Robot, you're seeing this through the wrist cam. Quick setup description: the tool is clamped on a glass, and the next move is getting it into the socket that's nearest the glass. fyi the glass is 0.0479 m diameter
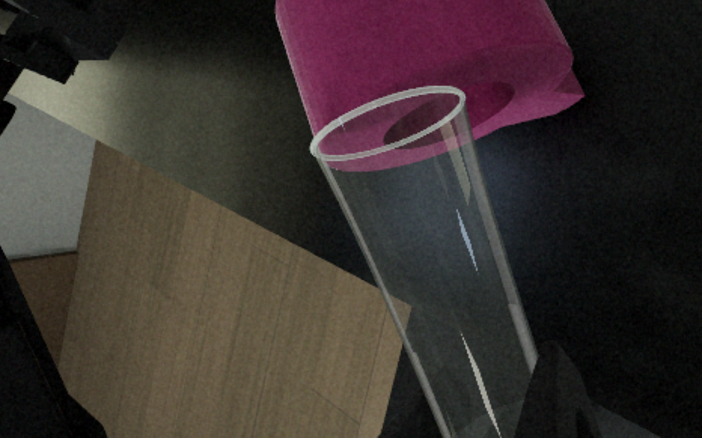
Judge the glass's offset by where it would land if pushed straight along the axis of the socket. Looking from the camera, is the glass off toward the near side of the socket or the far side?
Near side

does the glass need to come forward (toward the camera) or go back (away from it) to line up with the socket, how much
back, 30.0 mm

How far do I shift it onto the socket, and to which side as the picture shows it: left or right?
19.1 mm to the right

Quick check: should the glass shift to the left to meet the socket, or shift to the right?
It should shift to the right.

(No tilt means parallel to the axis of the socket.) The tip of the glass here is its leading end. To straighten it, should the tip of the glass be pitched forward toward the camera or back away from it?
The tip should be pitched back away from the camera.

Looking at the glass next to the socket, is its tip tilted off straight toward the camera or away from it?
Its tip is tilted off toward the camera.
